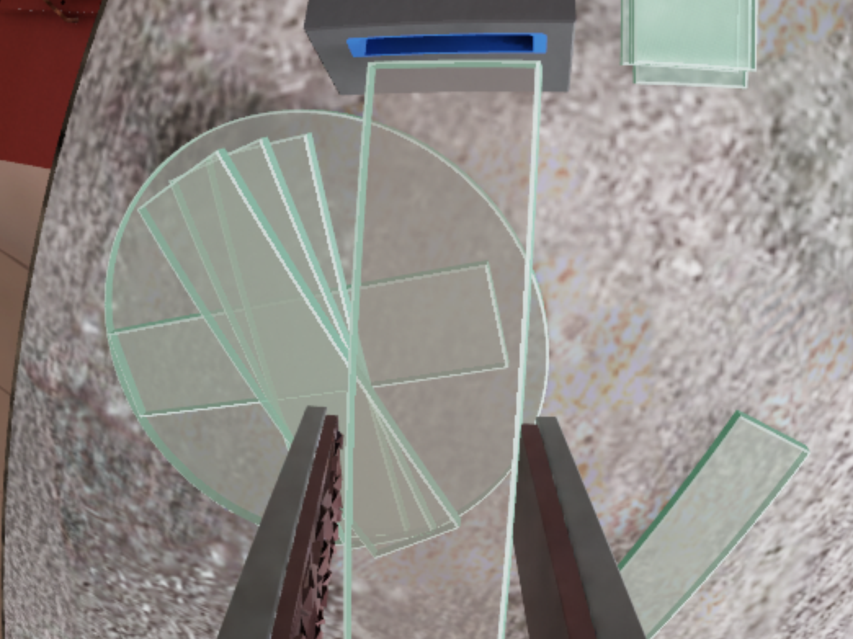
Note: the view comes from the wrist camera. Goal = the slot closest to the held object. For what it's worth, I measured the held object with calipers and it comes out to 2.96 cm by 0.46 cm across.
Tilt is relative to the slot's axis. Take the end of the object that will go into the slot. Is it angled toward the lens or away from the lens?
Toward the lens
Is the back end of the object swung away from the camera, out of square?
Yes
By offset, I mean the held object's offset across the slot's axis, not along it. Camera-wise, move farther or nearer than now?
Farther
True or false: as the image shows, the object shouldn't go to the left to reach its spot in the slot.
False
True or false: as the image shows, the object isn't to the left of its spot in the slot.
True
